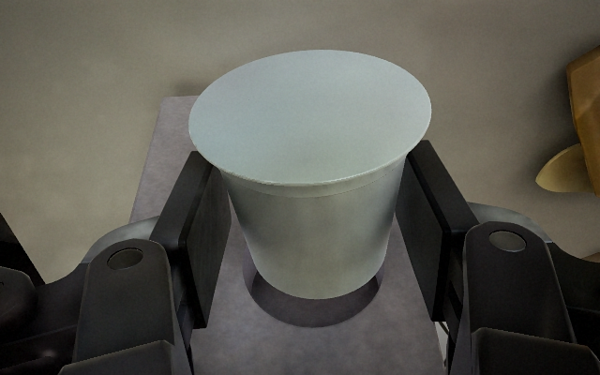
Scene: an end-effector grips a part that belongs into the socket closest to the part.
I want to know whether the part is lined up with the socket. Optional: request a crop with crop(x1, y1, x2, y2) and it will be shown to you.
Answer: crop(180, 15, 540, 375)
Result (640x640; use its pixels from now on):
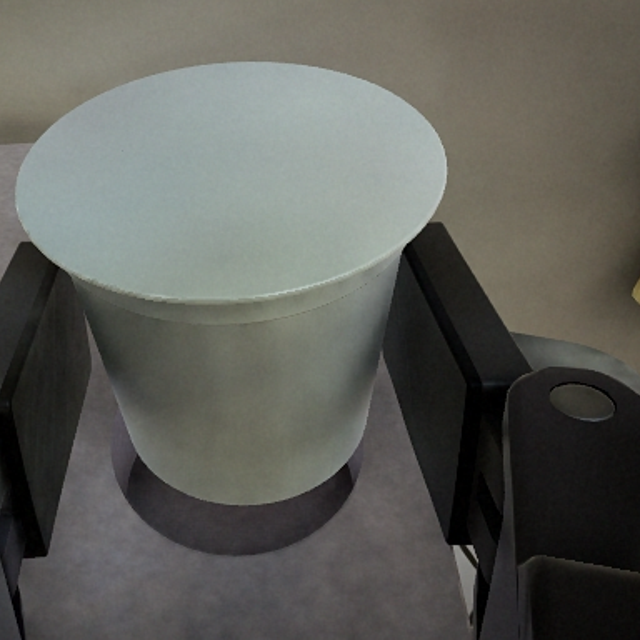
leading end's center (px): (246, 403)
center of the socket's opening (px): (236, 433)
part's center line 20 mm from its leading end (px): (238, 309)
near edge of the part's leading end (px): (251, 506)
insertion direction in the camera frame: [0.05, 0.64, 0.77]
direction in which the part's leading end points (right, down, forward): [0.08, 0.74, 0.67]
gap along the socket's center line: 9 mm
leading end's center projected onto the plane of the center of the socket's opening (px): (247, 432)
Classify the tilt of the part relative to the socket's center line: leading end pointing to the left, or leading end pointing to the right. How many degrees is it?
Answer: 1° right
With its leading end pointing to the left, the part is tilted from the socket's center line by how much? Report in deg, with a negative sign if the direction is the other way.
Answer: -1
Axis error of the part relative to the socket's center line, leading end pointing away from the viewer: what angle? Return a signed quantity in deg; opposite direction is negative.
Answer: -8
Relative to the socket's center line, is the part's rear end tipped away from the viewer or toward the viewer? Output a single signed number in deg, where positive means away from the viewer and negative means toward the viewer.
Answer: 8
